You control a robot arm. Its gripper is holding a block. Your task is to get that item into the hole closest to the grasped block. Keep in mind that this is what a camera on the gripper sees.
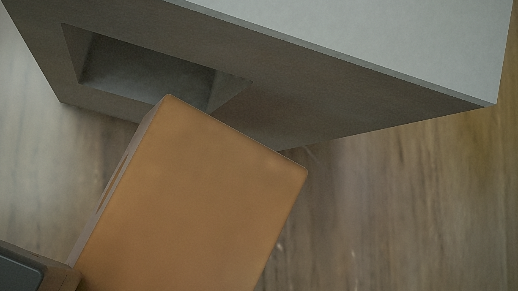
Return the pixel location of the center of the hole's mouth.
(150, 82)

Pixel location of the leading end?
(214, 137)

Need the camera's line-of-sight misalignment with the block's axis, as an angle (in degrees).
82°

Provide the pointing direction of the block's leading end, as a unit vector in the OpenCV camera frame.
[0.44, -0.88, 0.16]

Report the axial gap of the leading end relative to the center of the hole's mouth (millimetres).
8.8 mm

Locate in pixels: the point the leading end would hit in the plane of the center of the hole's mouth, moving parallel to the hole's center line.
(222, 103)

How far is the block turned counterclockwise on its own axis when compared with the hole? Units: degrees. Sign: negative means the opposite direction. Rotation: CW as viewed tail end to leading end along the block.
-2

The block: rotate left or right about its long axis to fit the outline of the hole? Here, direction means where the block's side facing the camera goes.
Left

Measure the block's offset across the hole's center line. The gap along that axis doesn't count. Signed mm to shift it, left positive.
18.7 mm

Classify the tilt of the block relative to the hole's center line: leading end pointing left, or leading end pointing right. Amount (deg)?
Right, 13°

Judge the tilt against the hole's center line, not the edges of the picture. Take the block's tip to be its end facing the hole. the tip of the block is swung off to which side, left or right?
right

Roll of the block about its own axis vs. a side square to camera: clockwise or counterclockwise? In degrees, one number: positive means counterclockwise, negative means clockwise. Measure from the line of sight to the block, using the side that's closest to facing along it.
-10
